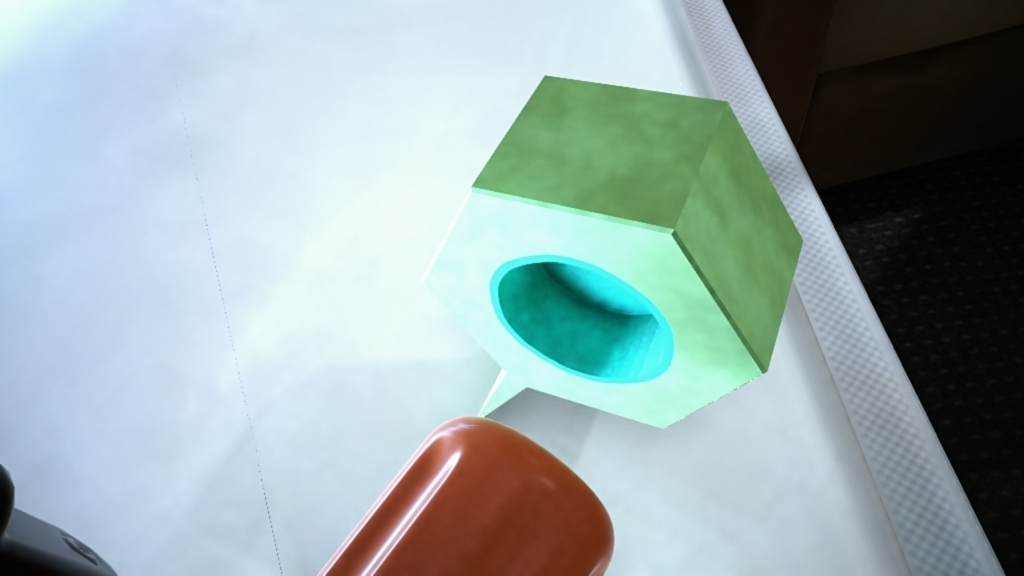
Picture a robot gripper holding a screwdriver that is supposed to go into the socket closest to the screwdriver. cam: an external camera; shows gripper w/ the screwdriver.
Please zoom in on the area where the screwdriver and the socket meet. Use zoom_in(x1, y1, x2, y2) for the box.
zoom_in(400, 46, 930, 576)
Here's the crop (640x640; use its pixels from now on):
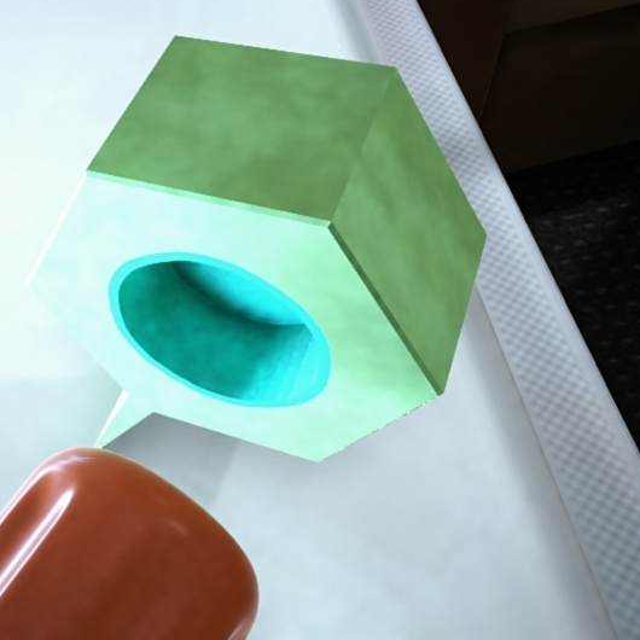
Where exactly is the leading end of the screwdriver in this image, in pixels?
(166, 512)
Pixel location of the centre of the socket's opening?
(215, 335)
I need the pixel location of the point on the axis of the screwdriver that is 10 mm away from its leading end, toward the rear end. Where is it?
(116, 583)
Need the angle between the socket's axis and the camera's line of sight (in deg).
57°
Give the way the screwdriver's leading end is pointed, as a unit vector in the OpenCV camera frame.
[0.58, -0.70, 0.41]
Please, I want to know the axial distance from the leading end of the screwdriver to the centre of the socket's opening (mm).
32 mm
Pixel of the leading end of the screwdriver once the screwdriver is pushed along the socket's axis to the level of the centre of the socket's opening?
(256, 310)
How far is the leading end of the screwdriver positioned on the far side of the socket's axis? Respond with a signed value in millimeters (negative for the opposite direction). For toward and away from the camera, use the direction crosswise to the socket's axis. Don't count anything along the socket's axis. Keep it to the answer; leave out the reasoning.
-10
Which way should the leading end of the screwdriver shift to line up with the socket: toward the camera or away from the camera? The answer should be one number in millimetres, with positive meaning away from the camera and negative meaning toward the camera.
10
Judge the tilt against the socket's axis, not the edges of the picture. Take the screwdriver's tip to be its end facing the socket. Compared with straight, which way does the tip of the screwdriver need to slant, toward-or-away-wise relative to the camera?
Away from the camera
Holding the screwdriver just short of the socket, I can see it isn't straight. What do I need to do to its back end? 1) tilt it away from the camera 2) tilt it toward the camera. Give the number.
2
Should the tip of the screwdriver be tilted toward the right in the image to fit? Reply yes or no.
no
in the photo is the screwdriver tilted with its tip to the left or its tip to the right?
right
